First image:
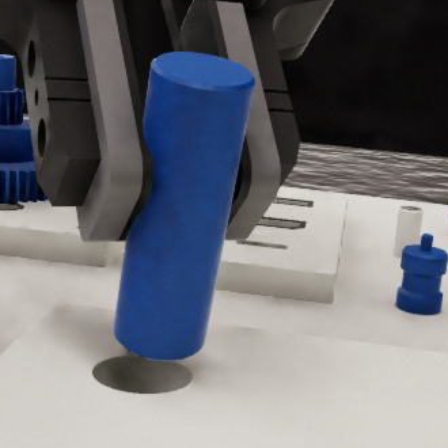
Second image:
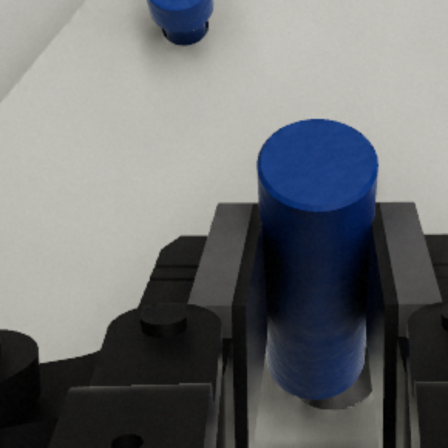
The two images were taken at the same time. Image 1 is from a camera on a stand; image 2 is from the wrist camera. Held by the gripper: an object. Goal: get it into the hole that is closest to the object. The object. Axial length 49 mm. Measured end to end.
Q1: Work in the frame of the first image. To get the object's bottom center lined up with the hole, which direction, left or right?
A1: left

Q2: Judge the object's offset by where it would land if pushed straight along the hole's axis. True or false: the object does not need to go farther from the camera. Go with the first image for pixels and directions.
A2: True

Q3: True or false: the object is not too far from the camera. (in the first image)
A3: False

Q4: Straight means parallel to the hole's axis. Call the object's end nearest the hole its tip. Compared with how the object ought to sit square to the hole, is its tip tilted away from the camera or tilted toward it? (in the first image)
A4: Away from the camera

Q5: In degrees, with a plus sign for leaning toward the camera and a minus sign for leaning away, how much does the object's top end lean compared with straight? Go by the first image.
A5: +14°

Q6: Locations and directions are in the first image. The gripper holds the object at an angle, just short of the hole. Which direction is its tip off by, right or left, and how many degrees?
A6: Left, 4 degrees

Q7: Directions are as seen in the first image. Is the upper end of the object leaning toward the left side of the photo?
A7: No
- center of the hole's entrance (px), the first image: [143, 372]
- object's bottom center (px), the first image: [159, 335]
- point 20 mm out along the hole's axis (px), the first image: [151, 259]
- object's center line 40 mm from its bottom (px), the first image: [195, 120]
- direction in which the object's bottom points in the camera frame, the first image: [-0.18, 0.89, 0.42]
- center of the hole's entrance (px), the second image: [332, 358]
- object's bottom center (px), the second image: [315, 356]
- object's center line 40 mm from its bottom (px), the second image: [317, 201]
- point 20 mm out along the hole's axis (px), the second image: [334, 320]
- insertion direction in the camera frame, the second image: [-0.02, 0.50, 0.86]
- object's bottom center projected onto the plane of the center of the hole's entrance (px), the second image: [315, 366]
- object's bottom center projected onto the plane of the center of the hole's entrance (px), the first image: [156, 368]

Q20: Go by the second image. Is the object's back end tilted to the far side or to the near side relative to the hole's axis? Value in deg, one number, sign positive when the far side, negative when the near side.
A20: 15
